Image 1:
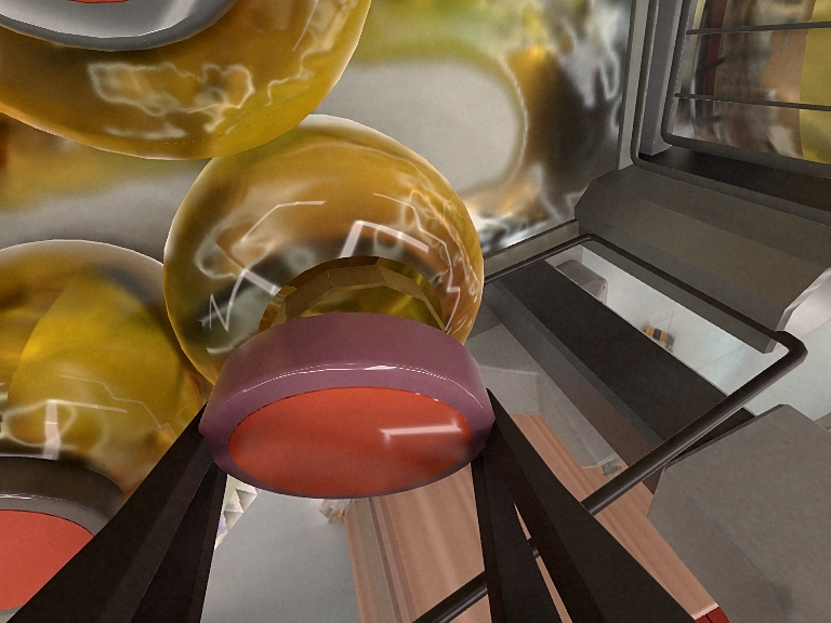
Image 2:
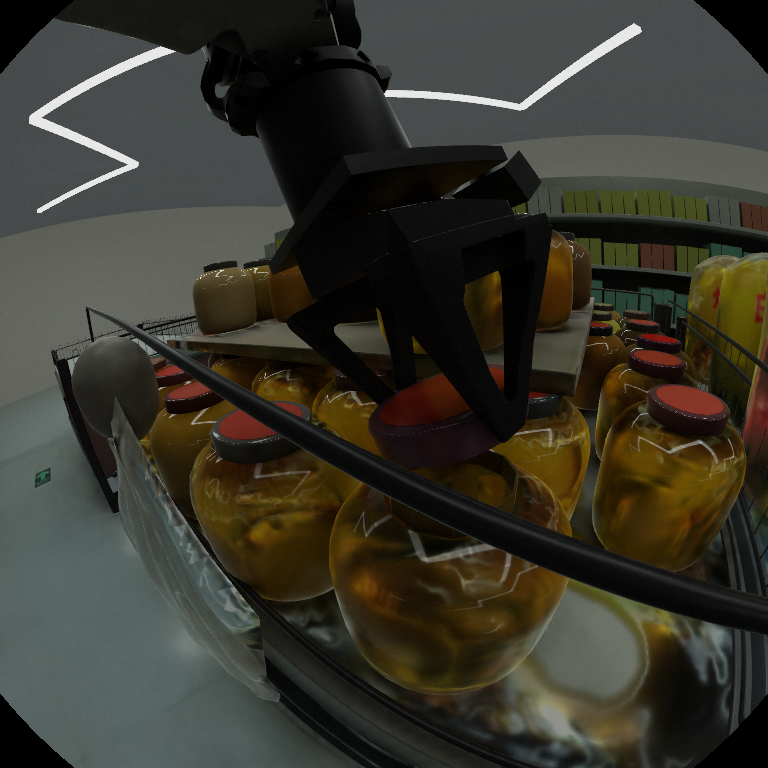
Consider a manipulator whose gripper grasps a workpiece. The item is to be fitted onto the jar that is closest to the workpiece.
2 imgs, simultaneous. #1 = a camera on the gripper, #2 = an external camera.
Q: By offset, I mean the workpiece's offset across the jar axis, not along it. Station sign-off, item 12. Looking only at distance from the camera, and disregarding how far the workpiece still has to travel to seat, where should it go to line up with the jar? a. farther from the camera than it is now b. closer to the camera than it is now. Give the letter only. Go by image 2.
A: b
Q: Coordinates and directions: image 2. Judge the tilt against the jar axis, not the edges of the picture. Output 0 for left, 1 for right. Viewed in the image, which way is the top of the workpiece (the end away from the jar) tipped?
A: 0
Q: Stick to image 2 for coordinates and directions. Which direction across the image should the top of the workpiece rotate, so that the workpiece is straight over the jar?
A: Right
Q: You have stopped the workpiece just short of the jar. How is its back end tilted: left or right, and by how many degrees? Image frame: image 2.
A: Left, 15.8°
